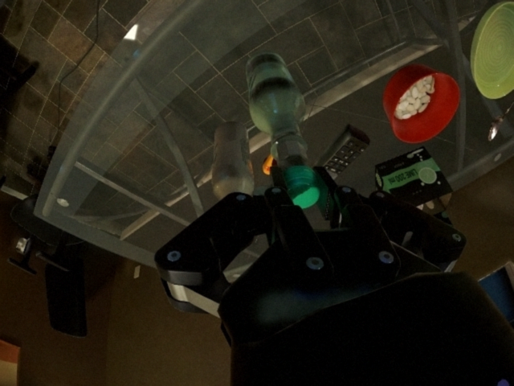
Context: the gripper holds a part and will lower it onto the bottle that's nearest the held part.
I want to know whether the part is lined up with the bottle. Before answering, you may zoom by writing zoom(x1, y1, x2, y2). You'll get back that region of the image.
zoom(250, 130, 350, 230)
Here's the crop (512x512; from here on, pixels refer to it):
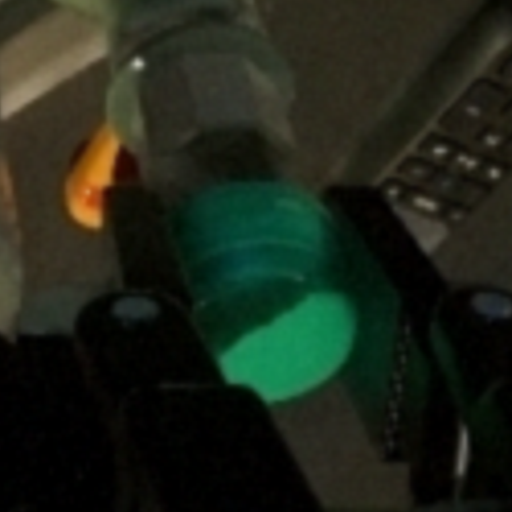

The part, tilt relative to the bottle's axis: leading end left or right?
Right

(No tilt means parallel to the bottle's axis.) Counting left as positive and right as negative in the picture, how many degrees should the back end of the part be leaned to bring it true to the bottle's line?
-2.6°

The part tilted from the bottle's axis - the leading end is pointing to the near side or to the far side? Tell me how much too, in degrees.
Far side, 4.7°

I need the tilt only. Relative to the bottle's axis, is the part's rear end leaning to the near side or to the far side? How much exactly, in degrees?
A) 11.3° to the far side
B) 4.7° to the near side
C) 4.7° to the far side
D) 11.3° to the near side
B

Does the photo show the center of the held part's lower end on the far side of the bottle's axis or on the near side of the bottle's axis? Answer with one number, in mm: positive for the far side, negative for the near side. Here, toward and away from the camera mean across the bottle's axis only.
10

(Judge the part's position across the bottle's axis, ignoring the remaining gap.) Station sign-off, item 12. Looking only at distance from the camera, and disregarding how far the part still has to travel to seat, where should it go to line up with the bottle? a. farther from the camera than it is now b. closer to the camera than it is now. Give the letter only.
b
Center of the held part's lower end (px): (243, 251)
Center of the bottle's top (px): (221, 176)
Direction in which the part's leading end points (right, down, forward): [-0.02, -0.75, 0.66]
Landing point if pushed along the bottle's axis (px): (236, 223)
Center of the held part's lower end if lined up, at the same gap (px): (228, 204)
